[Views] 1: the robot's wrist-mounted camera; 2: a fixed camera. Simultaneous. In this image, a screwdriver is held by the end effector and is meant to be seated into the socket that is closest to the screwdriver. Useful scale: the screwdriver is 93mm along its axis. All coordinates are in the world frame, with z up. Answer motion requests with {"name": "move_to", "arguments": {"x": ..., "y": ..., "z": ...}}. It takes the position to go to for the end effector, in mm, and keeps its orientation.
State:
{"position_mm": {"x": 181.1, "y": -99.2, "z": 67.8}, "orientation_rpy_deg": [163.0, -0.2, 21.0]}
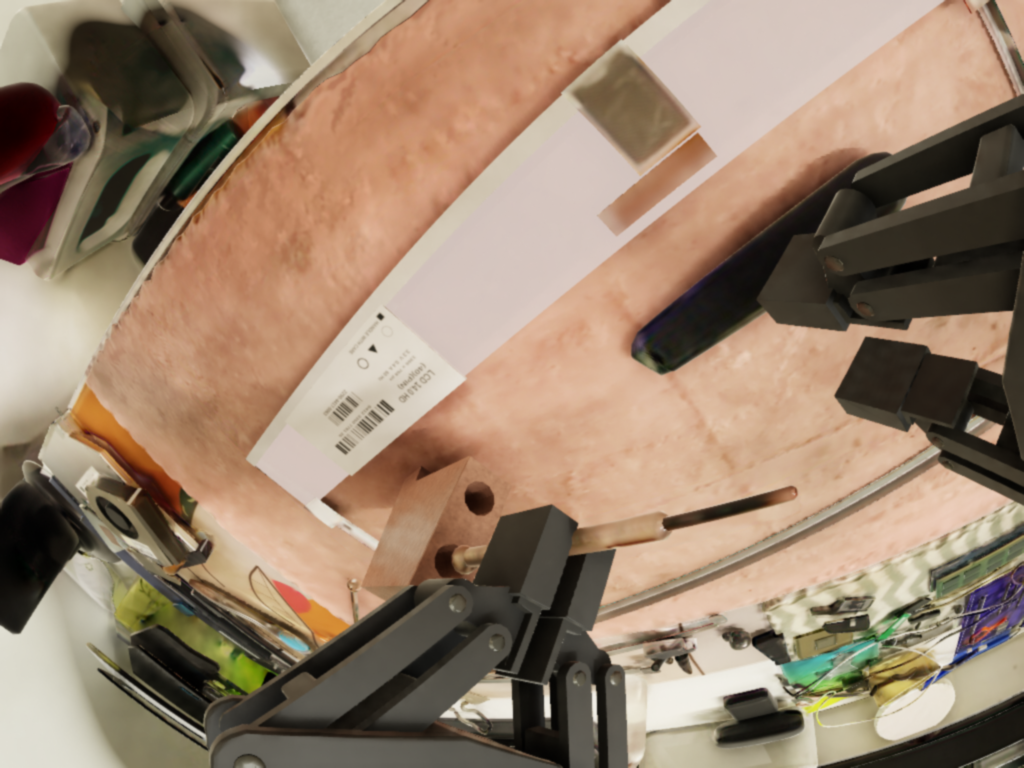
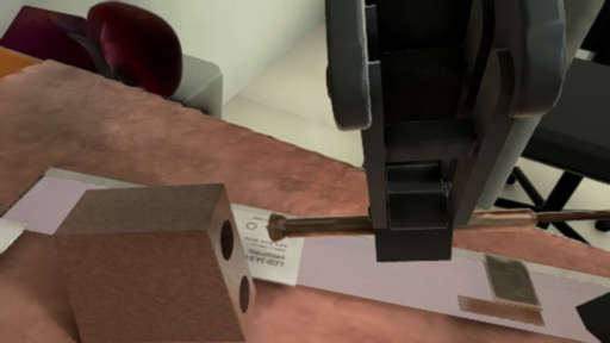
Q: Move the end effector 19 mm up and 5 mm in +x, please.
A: {"name": "move_to", "arguments": {"x": 186.1, "y": -99.2, "z": 86.8}}
